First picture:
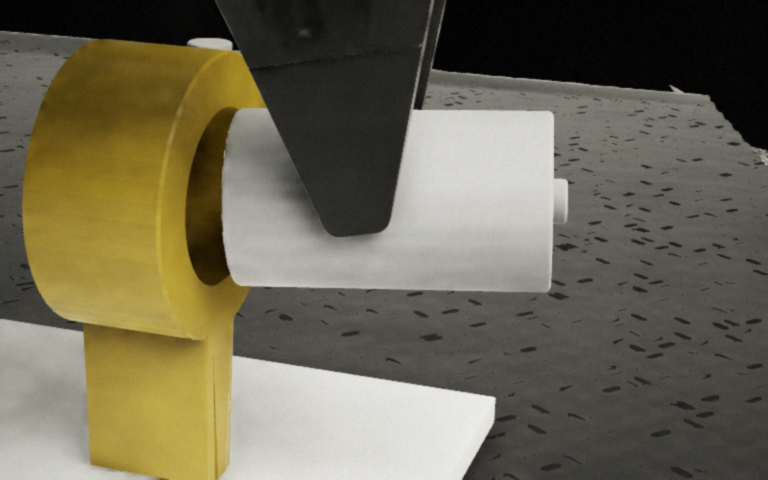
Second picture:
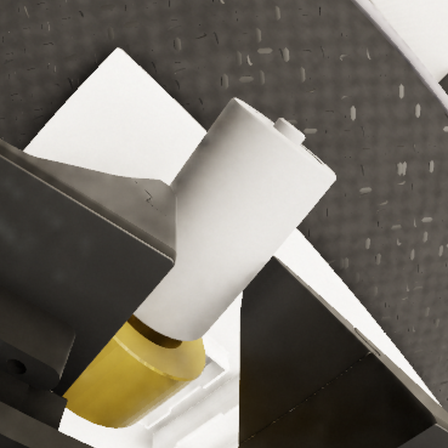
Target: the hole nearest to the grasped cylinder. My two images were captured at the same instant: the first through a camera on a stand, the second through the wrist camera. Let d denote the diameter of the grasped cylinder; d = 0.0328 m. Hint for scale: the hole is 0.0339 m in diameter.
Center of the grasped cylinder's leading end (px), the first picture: (236, 197)
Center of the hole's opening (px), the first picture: (222, 196)
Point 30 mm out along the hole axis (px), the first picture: (373, 215)
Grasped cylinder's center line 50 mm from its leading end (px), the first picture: (505, 201)
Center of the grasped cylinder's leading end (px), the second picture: (158, 300)
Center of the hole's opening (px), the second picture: (142, 300)
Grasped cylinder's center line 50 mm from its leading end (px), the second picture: (266, 161)
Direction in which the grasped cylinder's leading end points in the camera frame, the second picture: [-0.55, 0.72, 0.42]
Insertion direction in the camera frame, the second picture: [-0.71, 0.63, 0.31]
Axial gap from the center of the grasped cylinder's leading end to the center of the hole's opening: 4.0 mm
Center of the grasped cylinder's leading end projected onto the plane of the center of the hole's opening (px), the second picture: (149, 308)
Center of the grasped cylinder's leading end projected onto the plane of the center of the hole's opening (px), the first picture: (217, 194)
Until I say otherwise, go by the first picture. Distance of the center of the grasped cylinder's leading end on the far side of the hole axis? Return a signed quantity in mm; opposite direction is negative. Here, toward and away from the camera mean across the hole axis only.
-2.9
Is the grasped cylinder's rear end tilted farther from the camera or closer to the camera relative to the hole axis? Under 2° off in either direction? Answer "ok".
Farther
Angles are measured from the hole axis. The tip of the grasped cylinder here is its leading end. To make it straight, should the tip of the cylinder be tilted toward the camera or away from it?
The tip should be tilted 10.2° away from the camera.
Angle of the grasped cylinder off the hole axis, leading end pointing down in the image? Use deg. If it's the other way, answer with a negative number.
6.1
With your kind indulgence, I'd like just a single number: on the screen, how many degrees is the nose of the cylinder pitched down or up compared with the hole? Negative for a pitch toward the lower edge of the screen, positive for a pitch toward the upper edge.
-6.1°
